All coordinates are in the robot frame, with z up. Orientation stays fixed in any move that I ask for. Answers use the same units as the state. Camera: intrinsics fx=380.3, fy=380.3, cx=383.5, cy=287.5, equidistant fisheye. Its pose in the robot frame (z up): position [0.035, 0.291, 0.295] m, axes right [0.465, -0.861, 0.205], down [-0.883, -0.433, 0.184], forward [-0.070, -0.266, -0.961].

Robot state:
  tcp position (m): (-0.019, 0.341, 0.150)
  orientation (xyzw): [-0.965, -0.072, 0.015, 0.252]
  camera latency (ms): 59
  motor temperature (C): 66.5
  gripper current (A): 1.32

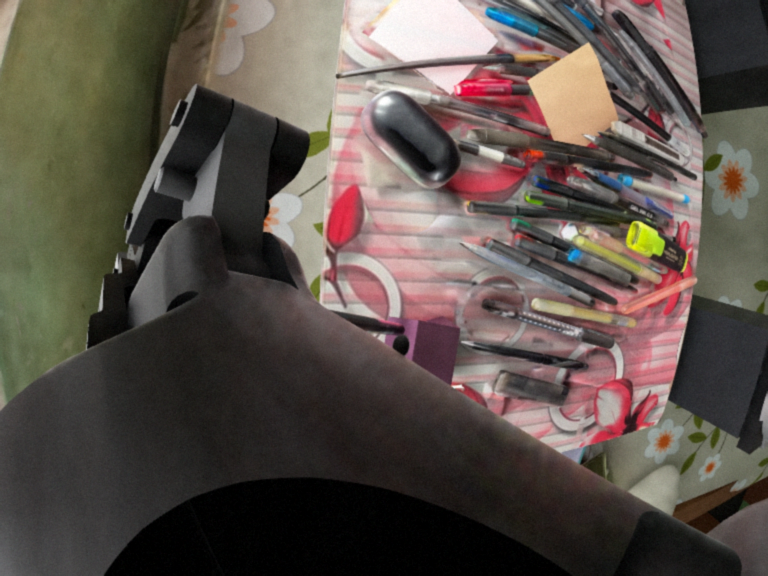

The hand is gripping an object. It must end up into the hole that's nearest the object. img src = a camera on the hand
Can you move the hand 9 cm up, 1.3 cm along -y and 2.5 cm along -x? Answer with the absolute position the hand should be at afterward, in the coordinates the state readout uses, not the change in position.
(-0.044, 0.328, 0.240)
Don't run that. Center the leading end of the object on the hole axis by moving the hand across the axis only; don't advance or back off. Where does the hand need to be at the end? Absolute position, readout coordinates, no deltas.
(-0.028, 0.338, 0.153)
